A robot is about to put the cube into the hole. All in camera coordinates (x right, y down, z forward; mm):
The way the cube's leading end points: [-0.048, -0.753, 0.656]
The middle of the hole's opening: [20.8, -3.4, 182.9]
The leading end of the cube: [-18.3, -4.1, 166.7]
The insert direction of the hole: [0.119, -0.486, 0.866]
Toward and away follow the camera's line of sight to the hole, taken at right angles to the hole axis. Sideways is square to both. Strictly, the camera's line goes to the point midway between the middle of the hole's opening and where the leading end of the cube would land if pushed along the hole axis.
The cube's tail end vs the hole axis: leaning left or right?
Right

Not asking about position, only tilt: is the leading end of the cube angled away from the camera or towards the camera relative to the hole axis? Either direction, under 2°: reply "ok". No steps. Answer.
Towards

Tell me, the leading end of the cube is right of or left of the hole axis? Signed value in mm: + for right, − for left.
-38.2

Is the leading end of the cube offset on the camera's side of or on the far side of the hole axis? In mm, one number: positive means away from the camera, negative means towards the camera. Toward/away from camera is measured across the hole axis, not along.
-0.8
